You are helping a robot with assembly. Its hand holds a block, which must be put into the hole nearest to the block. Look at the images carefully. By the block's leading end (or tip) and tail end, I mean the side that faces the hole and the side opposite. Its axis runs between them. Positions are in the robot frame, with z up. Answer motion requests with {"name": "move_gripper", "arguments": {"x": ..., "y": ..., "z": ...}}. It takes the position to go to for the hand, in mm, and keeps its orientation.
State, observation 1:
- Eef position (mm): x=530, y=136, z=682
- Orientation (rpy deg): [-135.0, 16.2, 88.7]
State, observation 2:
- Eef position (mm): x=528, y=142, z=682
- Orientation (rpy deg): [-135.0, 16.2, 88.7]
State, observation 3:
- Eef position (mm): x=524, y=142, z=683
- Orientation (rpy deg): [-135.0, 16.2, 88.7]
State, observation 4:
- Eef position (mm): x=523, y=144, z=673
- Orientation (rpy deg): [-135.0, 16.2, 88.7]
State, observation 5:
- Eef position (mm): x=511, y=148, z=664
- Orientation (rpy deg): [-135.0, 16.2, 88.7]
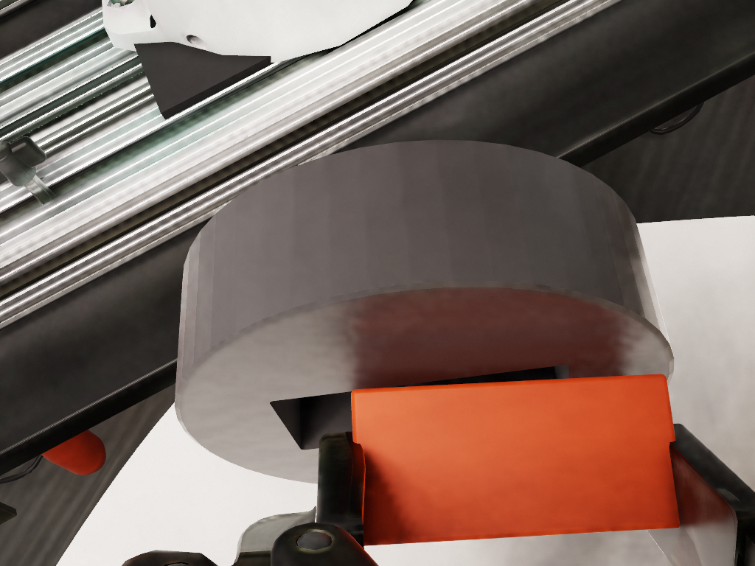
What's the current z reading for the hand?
664 mm
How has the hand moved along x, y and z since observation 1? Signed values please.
x=-19, y=12, z=-18
